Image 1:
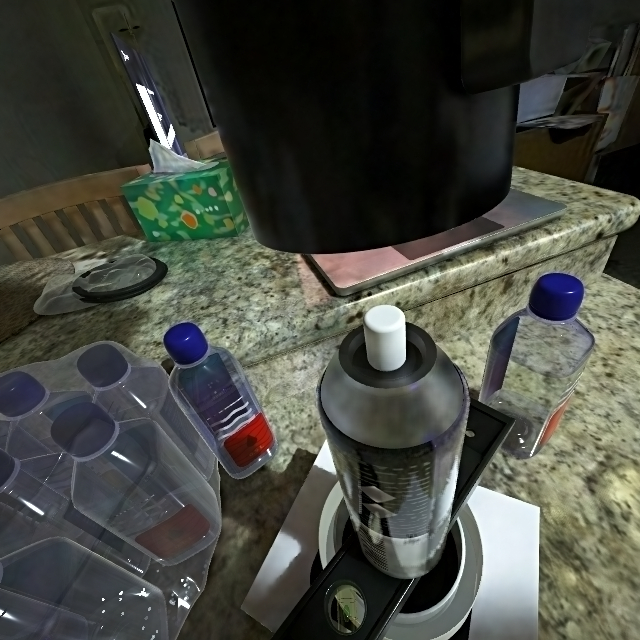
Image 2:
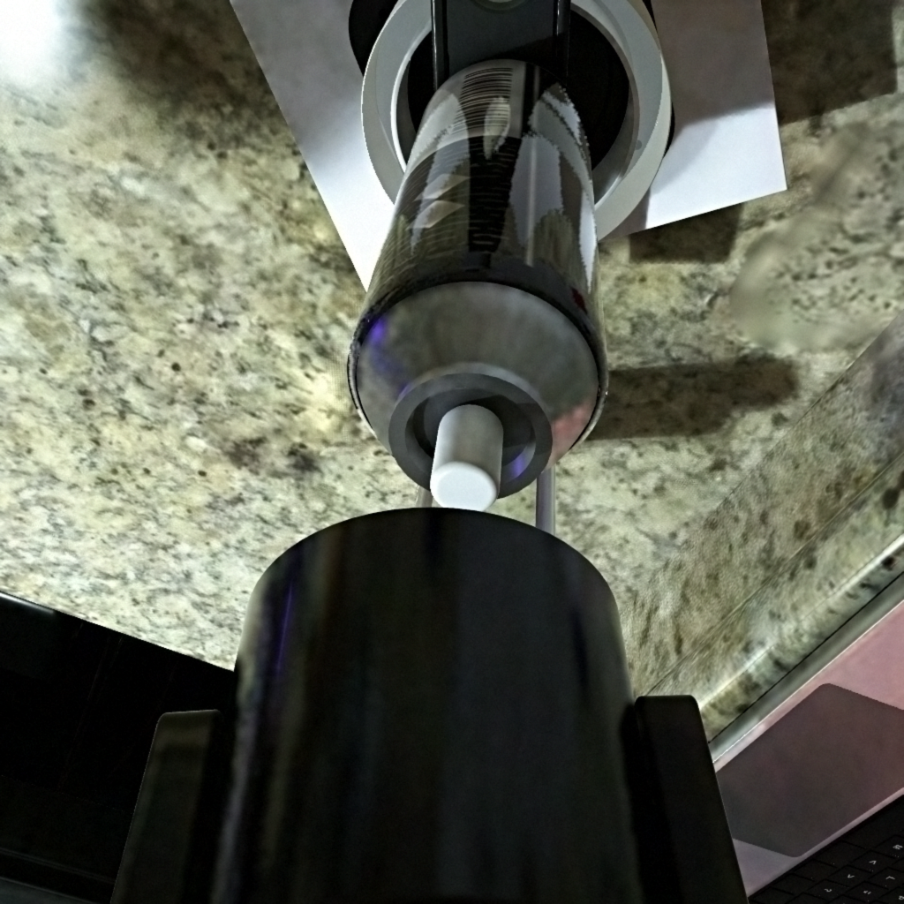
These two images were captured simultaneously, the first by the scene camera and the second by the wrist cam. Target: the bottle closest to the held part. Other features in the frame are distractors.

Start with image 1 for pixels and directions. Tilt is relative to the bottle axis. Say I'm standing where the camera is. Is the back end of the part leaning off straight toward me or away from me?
Away
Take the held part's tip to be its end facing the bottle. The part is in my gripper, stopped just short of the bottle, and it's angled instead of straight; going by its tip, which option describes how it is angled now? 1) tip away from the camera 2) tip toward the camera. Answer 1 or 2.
2
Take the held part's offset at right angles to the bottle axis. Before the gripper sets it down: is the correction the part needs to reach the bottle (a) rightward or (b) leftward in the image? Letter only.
a
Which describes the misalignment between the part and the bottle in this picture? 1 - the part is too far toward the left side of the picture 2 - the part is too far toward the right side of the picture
1
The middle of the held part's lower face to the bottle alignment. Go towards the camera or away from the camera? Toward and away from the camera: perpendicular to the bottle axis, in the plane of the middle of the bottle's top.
Away
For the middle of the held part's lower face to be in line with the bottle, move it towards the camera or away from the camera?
Away
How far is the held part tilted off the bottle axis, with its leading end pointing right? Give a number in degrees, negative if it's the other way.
2.9
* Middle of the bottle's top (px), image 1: (383, 315)
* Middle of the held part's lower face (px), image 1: (370, 201)
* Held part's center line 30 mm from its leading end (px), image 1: (346, 15)
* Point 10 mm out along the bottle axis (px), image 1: (381, 286)
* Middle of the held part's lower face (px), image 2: (433, 638)
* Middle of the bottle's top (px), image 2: (463, 492)
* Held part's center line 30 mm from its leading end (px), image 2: (430, 851)
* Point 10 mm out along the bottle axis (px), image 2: (458, 533)
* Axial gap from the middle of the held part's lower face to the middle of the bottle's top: 34.5 mm
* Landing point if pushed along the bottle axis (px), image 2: (454, 476)
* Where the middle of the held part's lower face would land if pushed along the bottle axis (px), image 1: (380, 324)
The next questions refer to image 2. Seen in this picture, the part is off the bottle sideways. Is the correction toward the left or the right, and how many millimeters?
Toward the right, 1.9 mm
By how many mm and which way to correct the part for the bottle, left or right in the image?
1.9 mm right
